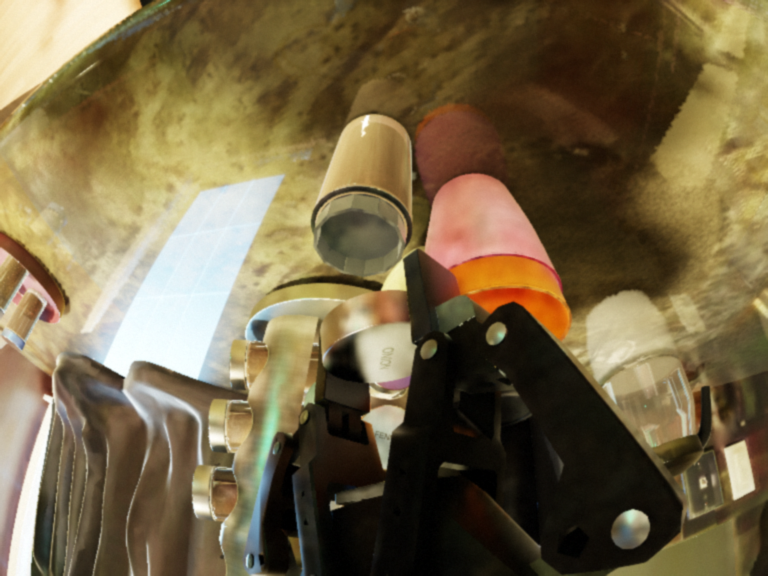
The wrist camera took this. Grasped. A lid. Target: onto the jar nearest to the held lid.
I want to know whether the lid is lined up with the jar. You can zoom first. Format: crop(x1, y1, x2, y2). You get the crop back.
crop(260, 140, 490, 370)
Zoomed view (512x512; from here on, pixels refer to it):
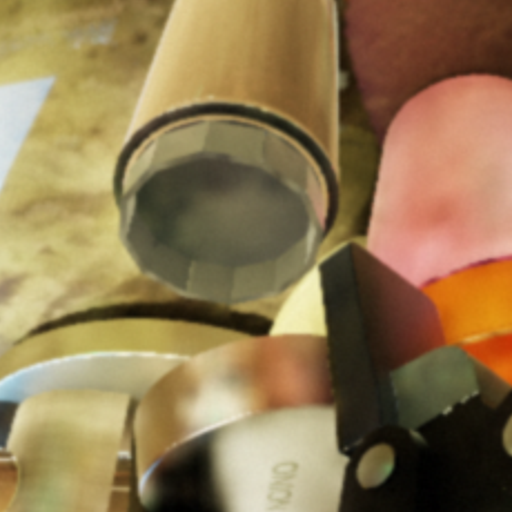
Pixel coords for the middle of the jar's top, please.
[218, 234]
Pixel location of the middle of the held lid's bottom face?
[268, 417]
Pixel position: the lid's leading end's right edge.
[395, 406]
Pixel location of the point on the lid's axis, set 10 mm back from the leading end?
[278, 470]
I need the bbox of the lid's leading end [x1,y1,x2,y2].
[134, 332, 397, 481]
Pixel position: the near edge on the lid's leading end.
[283, 332]
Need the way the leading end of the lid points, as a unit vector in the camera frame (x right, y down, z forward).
[-0.16, -0.77, 0.62]
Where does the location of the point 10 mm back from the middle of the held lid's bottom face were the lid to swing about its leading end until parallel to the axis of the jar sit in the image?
[264, 470]
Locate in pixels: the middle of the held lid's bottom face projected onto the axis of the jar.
[197, 377]
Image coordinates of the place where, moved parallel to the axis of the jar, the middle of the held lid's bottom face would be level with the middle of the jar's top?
[278, 275]
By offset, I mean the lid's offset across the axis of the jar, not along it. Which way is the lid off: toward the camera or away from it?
Away from the camera, 8.8 mm.
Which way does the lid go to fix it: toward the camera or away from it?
Toward the camera, 8.8 mm.
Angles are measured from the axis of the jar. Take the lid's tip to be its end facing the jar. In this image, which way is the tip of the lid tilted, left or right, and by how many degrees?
Left, 12 degrees
